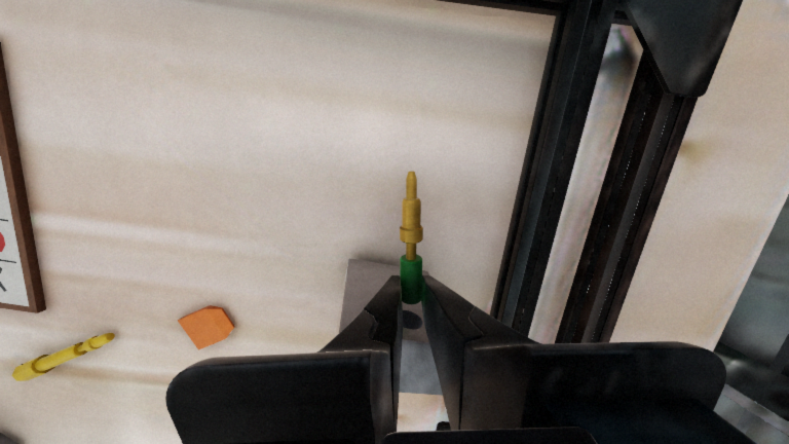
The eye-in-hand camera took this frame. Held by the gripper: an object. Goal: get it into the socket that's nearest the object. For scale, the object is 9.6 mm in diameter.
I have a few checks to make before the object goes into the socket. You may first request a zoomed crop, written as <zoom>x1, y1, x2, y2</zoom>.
<zoom>340, 200, 480, 340</zoom>
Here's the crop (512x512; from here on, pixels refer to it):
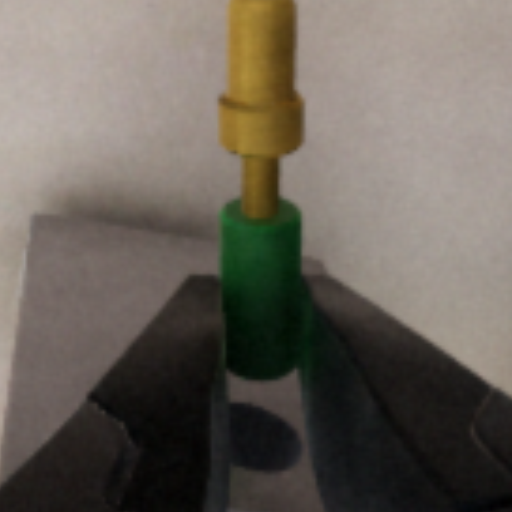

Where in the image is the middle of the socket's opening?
(249, 435)

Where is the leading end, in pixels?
(260, 360)

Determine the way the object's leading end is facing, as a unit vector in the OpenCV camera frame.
[0.02, 0.96, 0.28]

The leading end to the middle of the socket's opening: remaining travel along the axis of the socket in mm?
11.7 mm

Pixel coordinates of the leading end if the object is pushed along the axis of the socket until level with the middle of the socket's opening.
(237, 443)

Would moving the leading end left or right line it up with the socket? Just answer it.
Right

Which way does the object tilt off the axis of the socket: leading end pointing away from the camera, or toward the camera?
Away

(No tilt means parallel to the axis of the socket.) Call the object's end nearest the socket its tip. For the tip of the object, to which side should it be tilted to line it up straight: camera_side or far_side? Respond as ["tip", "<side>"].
["tip", "camera_side"]

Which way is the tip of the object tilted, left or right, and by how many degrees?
Right, 13 degrees

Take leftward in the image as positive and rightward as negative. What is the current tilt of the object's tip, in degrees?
-13°

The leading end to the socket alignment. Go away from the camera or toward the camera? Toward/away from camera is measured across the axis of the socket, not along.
Away

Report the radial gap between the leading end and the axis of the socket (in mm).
2.8 mm
